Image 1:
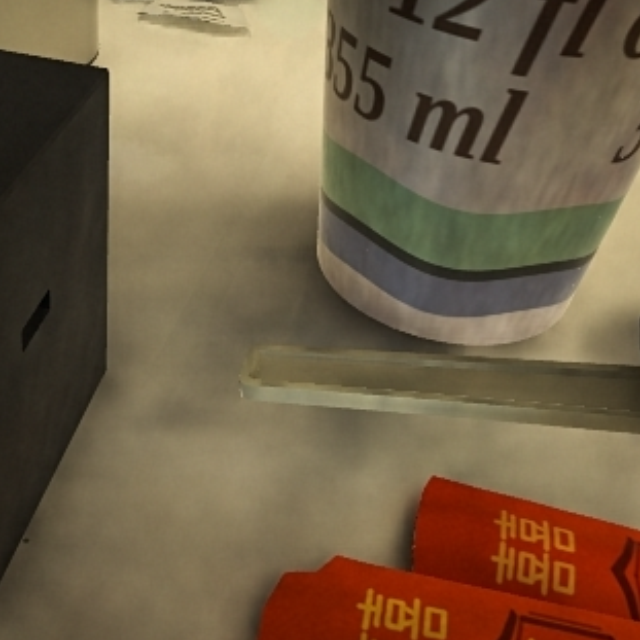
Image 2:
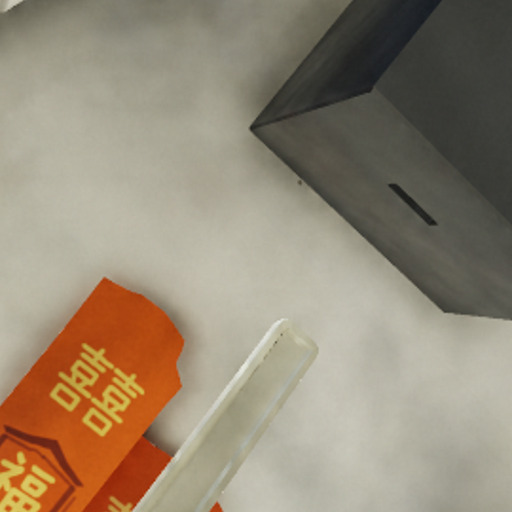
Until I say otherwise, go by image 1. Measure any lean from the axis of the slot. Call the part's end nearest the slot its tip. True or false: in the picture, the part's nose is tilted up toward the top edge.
False

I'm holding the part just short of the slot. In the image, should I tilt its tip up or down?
Up

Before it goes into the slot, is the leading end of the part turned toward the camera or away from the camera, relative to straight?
away

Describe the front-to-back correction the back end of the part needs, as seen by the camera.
Leaning away from the camera

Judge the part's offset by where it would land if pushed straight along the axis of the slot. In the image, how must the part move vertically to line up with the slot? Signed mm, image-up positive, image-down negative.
+1.3 mm

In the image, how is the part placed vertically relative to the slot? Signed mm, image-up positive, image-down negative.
-1.3 mm

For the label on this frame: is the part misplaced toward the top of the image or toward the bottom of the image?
Bottom

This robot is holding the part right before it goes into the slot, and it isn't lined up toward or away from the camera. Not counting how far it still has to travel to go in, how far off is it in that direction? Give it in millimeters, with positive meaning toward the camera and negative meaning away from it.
+1.2 mm

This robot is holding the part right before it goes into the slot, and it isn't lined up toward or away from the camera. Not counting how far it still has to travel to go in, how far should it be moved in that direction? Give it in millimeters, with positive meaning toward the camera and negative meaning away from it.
-1.2 mm
